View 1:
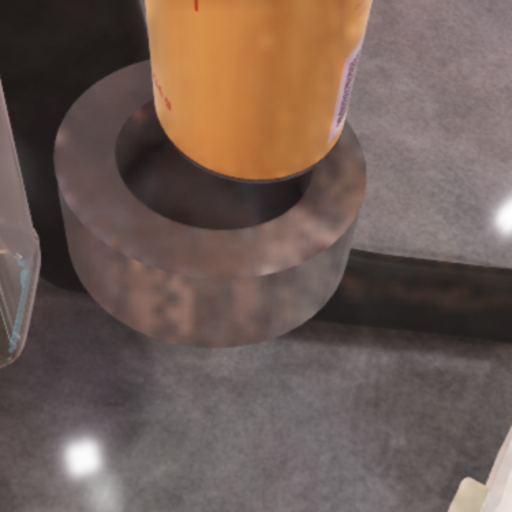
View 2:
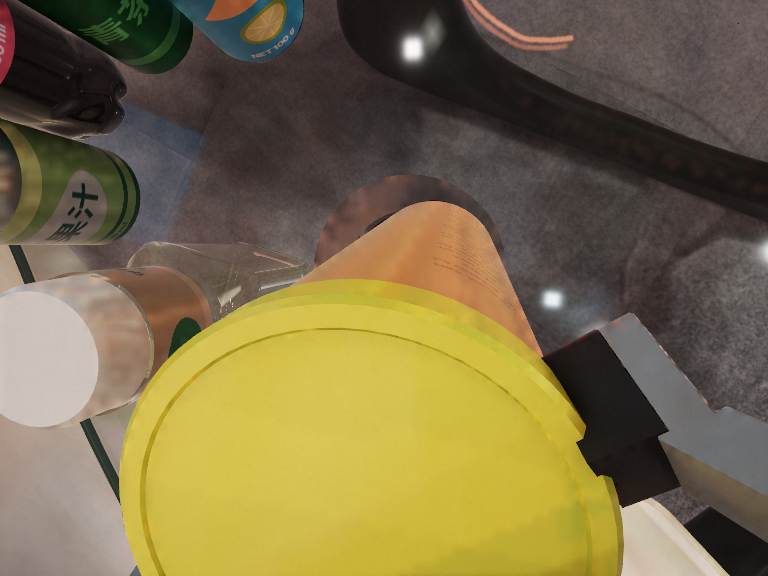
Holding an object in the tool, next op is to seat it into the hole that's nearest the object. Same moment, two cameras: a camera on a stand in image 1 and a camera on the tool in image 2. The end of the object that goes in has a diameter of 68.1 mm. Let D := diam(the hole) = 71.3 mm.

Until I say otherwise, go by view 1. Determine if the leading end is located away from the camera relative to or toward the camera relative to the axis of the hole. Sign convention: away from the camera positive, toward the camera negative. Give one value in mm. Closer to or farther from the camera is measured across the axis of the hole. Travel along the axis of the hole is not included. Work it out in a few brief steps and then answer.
Leading end at [251, 104], hole at [216, 154]
Gap along the axis ≈ 17.3 mm
Pushed straight in, it lands at [248, 139]
Its miss has a component of 18.7 px away from the camera
Scale that way ≈ 1.93 px/mm
Offset = 18.7 / 1.93 = 9.7 mm
Answer: 9.7

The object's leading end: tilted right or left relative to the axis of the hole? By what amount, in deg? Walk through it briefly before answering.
Leading end at [251, 104]
30 mm back along its center line: [255, 45]
If it were straight, that would be at [258, 35]
The difference has a component of 1.6 px left
At about 3.08 px/mm, that's 1.6 / 3.08 = 0.5 mm
Its back end leans asin(0.5 / 30) = 1° that way, so its leading end points right
Answer: Right, 1°

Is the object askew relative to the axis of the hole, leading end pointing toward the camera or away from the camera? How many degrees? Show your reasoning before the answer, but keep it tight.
Leading end at [251, 104]
30 mm back along its center line: [255, 45]
If it were straight, that would be at [258, 35]
The difference has a component of 9.9 px toward the camera
At about 1.96 px/mm, that's 9.9 / 1.96 = 5.1 mm
Its back end leans asin(5.1 / 30) = 10° that way, so its leading end points away from the camera
Answer: Away, 10°

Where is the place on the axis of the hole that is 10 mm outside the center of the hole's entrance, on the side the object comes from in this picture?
[217, 134]

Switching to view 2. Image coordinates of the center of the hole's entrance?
[408, 272]

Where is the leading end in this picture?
[432, 263]

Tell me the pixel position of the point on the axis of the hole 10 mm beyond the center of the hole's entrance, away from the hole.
[407, 273]

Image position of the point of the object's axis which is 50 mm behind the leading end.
[426, 285]

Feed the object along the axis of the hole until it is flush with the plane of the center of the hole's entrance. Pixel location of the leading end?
[432, 262]

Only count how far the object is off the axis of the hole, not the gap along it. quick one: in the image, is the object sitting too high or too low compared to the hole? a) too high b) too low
a

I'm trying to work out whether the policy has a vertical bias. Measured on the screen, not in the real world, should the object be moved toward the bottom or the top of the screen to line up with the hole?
Bottom

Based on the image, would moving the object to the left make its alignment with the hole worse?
No

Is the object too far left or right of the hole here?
right

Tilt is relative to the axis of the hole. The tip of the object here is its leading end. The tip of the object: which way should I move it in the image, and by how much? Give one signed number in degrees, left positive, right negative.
4°

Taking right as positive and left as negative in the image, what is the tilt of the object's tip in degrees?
4°
